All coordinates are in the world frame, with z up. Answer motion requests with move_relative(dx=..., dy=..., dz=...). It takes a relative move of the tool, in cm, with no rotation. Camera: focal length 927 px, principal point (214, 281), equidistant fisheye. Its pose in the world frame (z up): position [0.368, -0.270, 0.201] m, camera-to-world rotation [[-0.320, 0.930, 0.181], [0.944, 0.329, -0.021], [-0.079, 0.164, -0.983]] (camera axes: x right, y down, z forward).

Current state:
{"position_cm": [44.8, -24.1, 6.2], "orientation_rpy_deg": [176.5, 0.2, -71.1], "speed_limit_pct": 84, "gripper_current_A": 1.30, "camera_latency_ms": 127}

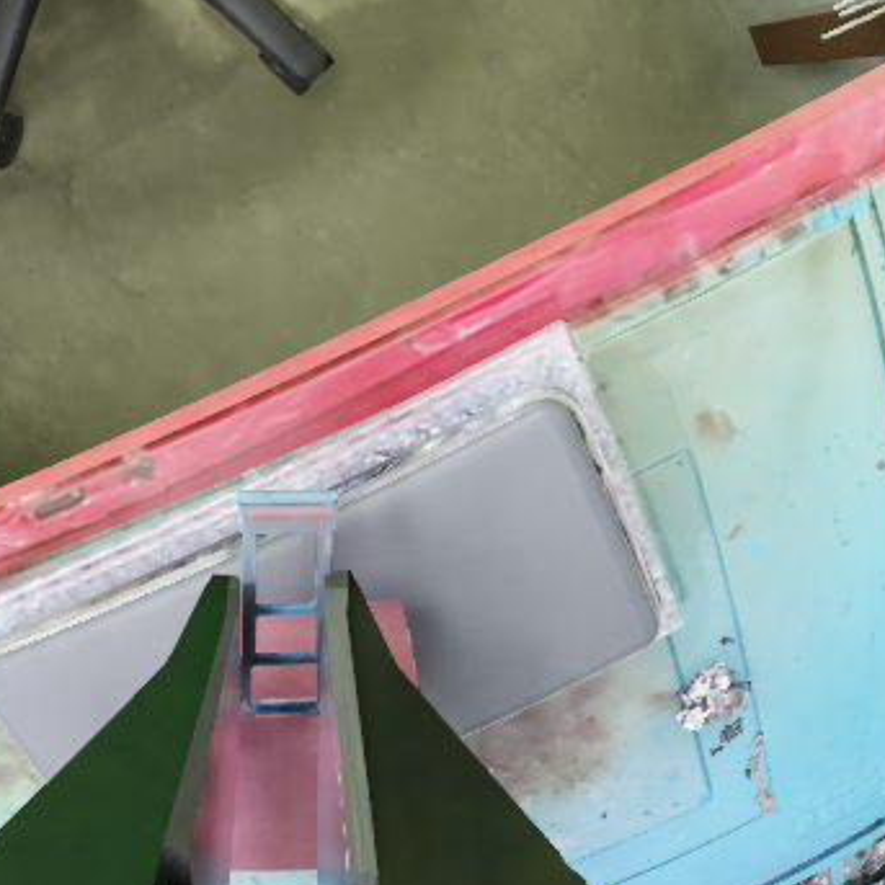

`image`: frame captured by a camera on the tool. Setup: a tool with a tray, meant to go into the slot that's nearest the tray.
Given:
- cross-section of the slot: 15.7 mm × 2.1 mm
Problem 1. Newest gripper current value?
1.30 A
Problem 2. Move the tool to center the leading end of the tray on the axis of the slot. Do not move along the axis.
move_relative(dx=-0.1, dy=0.2, dz=-0.7)
